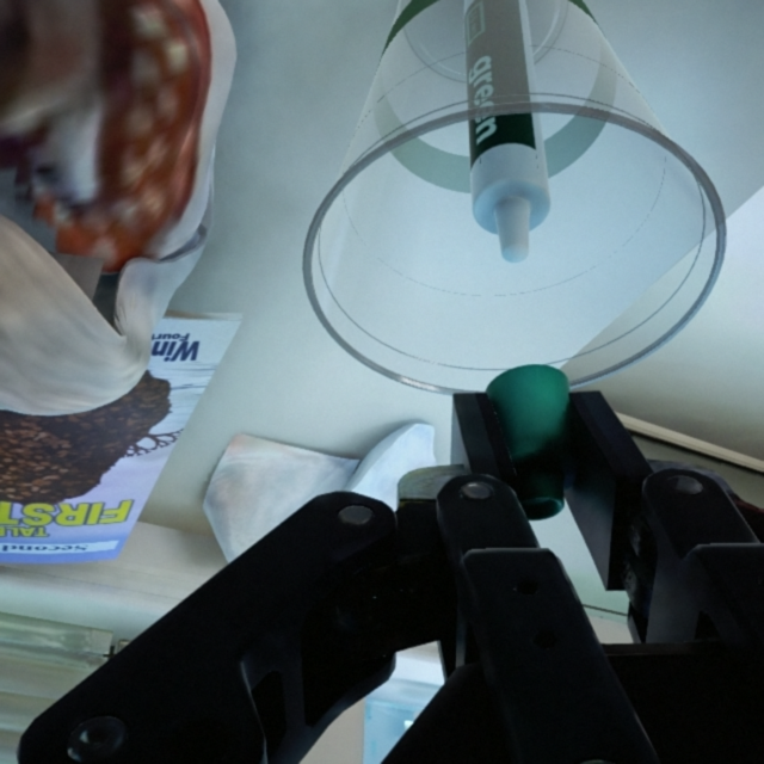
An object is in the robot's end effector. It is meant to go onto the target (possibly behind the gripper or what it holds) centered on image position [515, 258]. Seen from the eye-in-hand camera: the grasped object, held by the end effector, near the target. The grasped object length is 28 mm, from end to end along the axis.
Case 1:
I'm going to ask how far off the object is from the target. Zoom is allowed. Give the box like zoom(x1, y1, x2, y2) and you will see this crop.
zoom(330, 150, 700, 520)
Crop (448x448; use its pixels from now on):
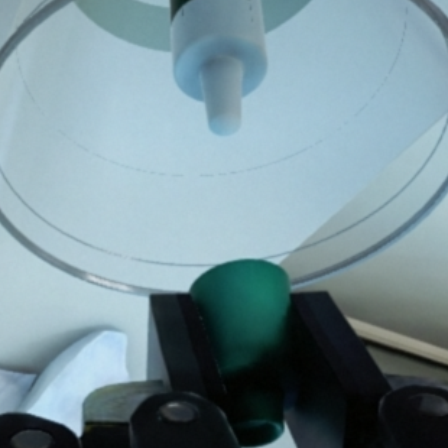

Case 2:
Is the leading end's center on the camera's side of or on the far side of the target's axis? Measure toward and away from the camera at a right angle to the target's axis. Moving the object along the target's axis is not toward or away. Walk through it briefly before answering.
Leading end at (237, 287), target at (225, 130)
Gap along the axis ≈ 29.8 mm
Pushed straight on, it lands at (225, 157)
Its miss has a component of 26.6 px away from the camera
Scale that way ≈ 3.77 px/mm
Offset = 26.6 / 3.77 = 7.1 mm
So: far side

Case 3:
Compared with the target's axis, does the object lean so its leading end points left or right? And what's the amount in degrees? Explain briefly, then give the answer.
Leading end at (237, 287)
20 mm back along its center line: (247, 391)
If it were straight, that would be at (247, 390)
The difference has a component of 0.2 px left
At about 6.45 px/mm, that's 0.2 / 6.45 = 0.0 mm
Its rear end leans asin(0.0 / 20) = 0° that way
So: 0°

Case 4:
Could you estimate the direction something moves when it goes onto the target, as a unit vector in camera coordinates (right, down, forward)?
[0.02, -0.81, 0.59]

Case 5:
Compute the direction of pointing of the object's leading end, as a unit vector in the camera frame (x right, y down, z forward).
[0.02, -0.81, 0.58]
